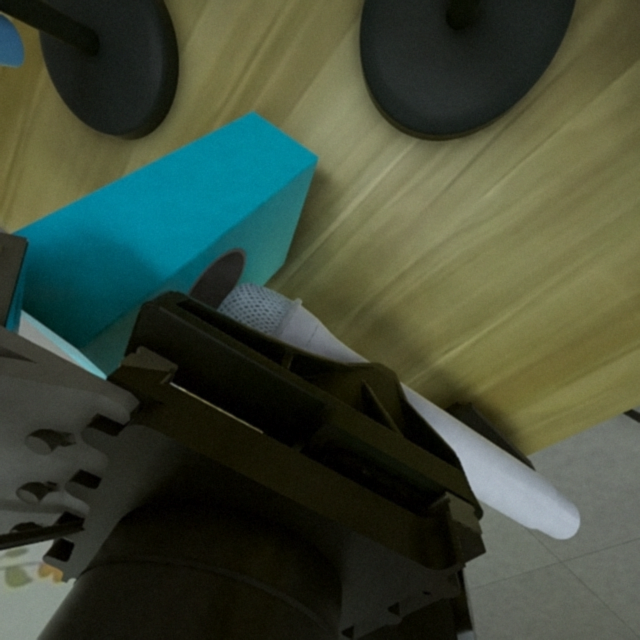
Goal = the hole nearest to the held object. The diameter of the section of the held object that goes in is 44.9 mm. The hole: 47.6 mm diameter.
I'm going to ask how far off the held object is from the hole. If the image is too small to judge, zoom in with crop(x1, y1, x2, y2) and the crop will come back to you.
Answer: crop(110, 200, 290, 380)
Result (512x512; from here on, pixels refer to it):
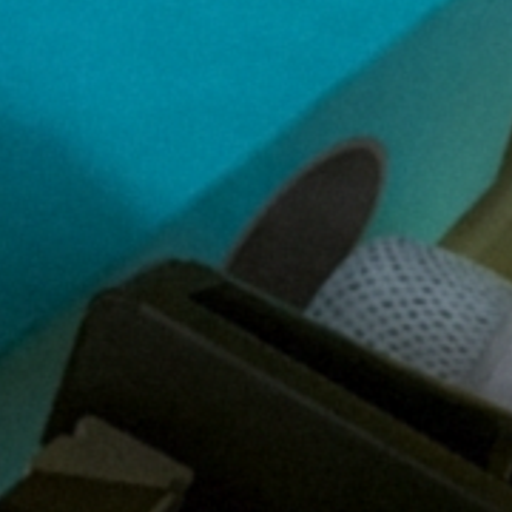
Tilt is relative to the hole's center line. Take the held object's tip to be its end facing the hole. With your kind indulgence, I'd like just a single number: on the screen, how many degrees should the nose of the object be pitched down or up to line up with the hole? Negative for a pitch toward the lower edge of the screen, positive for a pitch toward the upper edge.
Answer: +3.3°
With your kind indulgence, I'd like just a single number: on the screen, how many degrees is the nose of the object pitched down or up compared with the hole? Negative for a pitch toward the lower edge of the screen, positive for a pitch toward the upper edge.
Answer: -3.3°
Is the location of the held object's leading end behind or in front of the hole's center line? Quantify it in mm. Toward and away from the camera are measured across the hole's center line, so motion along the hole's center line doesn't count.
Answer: 2.0 mm behind
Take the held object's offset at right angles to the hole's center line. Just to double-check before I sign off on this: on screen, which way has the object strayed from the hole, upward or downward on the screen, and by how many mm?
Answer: Downward, 4.9 mm
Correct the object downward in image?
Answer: No
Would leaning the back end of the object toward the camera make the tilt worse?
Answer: No
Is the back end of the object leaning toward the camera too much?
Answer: No
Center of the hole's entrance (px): (299, 256)
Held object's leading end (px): (322, 305)
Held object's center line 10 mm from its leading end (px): (368, 334)
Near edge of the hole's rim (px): (256, 223)
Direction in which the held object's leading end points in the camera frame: [-0.84, -0.54, -0.08]
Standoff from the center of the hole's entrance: 8.5 mm
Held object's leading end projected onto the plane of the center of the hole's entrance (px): (285, 279)
